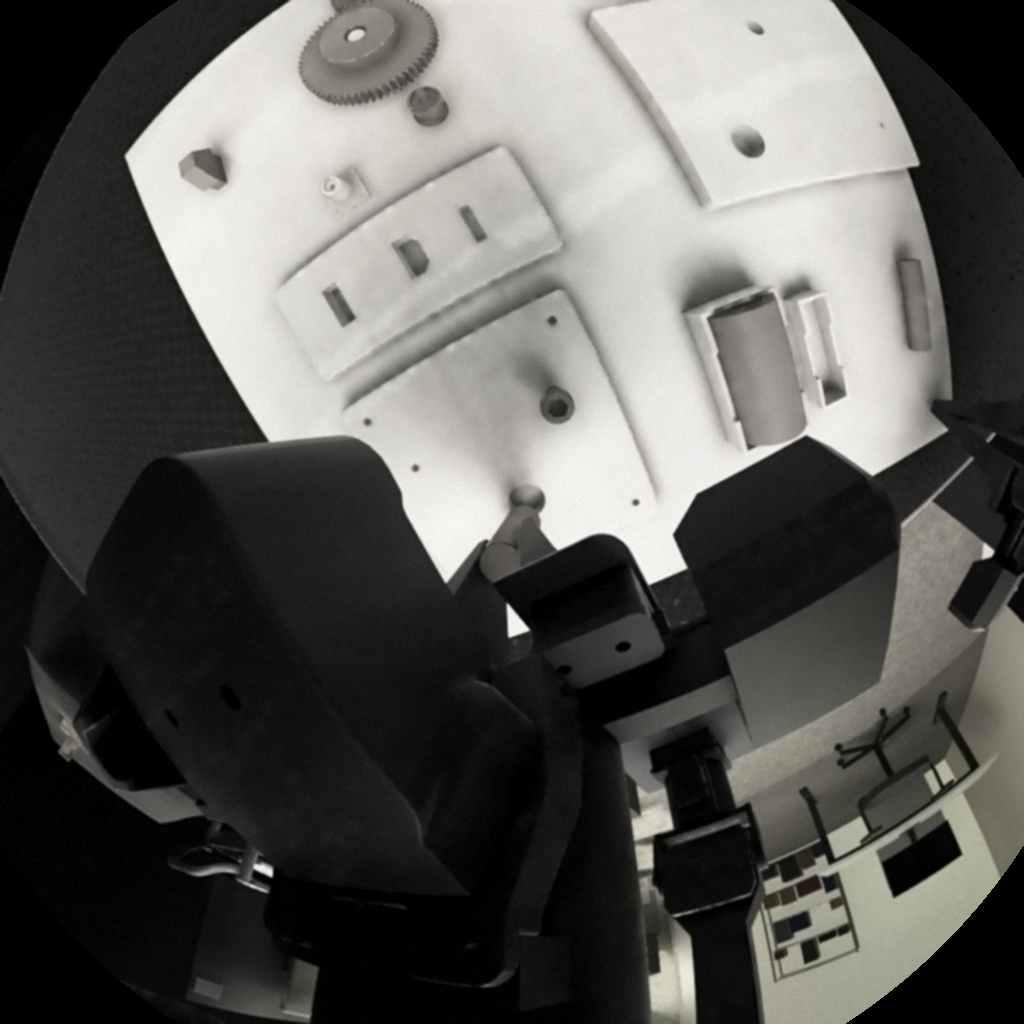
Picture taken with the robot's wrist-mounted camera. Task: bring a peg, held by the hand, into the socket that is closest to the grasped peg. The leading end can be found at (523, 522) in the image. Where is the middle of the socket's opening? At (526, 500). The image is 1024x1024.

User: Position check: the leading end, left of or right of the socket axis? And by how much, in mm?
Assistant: 1.3 mm left
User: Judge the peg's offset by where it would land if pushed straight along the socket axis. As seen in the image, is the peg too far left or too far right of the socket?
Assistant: Too far left
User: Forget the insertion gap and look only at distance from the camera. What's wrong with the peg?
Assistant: Too far from the camera.
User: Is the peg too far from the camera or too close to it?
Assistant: Too far from the camera, by 7.6 mm.
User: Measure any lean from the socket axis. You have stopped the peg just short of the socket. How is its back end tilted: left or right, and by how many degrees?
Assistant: Left, 8°
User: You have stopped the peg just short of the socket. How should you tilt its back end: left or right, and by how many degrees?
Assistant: Right, 8°
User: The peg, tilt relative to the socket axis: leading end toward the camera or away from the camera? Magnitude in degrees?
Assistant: 12° away
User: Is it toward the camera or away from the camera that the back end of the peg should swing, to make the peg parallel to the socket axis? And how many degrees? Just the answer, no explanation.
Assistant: 12° away
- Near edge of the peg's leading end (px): (524, 505)
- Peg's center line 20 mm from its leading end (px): (516, 536)
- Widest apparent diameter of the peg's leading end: 36 px
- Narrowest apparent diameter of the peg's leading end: 33 px
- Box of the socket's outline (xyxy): [507, 483, 545, 517]
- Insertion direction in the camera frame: [0.03, -0.47, 0.88]
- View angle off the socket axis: 27°
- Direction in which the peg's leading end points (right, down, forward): [0.18, -0.27, 0.95]
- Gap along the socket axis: 6.7 mm
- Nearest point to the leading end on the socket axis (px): (526, 507)
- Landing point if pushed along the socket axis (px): (523, 515)
